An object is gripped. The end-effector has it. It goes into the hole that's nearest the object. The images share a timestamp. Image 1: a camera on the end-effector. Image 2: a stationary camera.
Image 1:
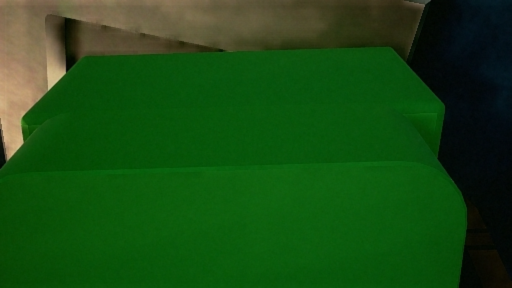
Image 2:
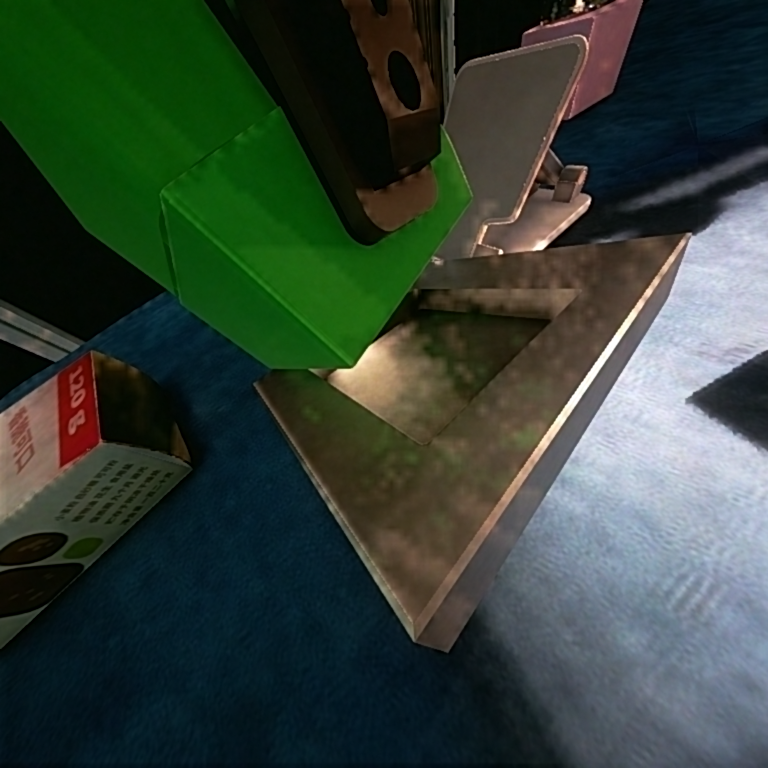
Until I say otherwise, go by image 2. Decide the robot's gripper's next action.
Swing the object's rear end 17 degrees to the right, pivoting on its leading end. Twist it 10 degrees clockwise, as seen from its rear end. Move the object 15.9 mm to the right and 12.8 mm toward the viewer. Then guide it straight in.
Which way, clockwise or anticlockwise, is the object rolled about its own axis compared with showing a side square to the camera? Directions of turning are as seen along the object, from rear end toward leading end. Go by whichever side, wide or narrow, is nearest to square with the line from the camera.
Anticlockwise
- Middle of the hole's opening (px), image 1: (171, 149)
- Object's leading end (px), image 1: (235, 183)
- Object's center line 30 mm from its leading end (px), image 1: (232, 259)
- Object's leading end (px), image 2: (354, 300)
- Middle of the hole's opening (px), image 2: (417, 334)
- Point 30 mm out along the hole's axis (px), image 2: (386, 237)
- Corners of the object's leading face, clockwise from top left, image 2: (351, 272), (474, 198), (361, 372), (271, 370)
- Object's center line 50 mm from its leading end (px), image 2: (211, 137)
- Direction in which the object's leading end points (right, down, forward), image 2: [0.61, 0.59, 0.53]
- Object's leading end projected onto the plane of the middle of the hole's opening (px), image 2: (370, 336)
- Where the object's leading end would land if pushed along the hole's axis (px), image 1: (247, 145)
